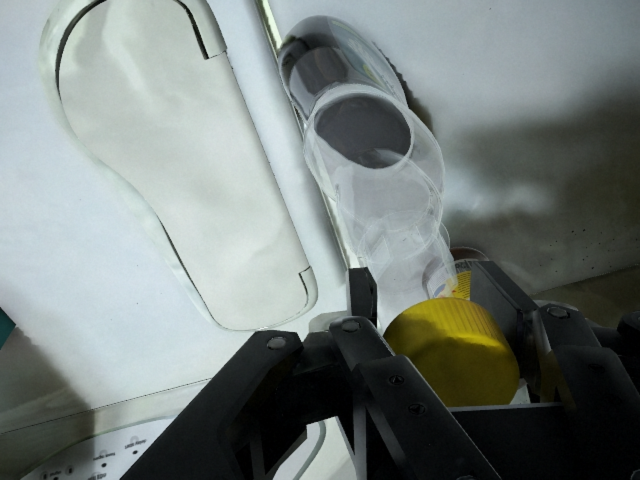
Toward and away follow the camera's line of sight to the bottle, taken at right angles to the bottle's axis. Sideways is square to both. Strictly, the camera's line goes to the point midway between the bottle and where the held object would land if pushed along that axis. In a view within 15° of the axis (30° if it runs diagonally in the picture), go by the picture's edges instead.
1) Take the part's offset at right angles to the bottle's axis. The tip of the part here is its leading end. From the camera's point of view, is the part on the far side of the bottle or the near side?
The far side
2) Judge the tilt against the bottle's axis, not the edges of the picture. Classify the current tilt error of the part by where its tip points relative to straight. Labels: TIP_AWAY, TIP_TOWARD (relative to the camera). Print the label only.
TIP_AWAY
